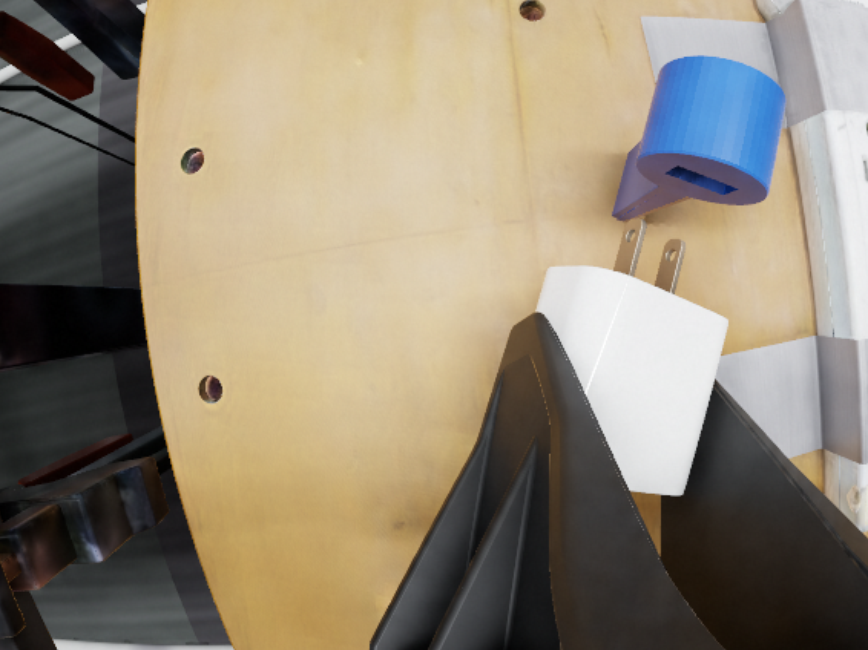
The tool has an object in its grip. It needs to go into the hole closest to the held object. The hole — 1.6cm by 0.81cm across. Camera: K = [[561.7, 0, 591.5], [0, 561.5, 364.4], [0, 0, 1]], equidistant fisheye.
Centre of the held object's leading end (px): (657, 229)
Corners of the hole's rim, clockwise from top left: (664, 173), (677, 165), (738, 189), (723, 195)
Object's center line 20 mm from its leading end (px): (636, 312)
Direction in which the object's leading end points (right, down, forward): [0.26, -0.97, 0.02]
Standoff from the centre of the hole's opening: 14.1 mm
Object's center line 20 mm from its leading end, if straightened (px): (636, 313)
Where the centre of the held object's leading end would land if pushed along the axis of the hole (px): (671, 174)
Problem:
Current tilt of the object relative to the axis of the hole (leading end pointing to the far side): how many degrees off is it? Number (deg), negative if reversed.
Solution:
4
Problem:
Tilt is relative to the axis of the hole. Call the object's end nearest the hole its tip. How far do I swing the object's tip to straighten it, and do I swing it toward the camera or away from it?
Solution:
4°, toward the camera
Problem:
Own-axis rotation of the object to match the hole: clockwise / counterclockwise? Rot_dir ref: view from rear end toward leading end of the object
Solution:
Counterclockwise
